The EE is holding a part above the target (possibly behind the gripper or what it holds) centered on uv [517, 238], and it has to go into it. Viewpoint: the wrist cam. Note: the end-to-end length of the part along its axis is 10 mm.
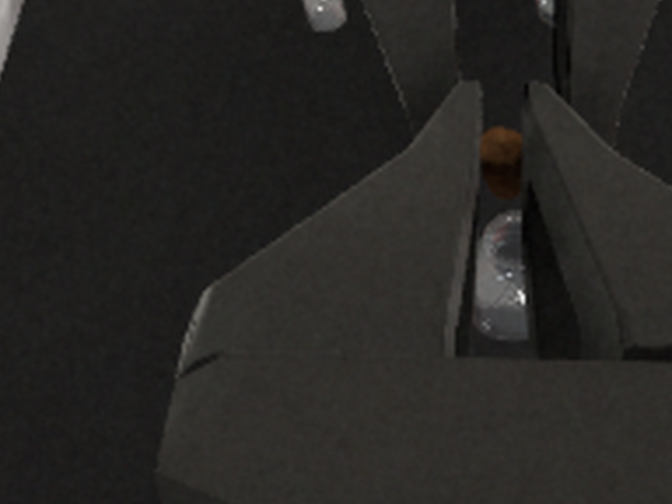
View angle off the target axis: 30°

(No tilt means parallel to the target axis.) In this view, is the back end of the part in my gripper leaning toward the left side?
Yes

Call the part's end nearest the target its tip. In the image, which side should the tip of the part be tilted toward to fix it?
Left
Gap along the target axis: 6 mm
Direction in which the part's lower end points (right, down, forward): [0.18, 0.69, 0.70]
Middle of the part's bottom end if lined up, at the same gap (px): (517, 218)

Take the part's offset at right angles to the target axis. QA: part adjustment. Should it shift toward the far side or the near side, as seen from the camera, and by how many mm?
Near side, 5 mm
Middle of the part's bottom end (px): (507, 188)
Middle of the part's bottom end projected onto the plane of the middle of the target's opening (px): (508, 209)
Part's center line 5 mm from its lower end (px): (503, 167)
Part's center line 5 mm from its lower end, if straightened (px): (507, 169)

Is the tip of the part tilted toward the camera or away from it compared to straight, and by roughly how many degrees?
Toward the camera, 6°

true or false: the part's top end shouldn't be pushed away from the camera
true
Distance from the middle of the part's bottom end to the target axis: 5 mm
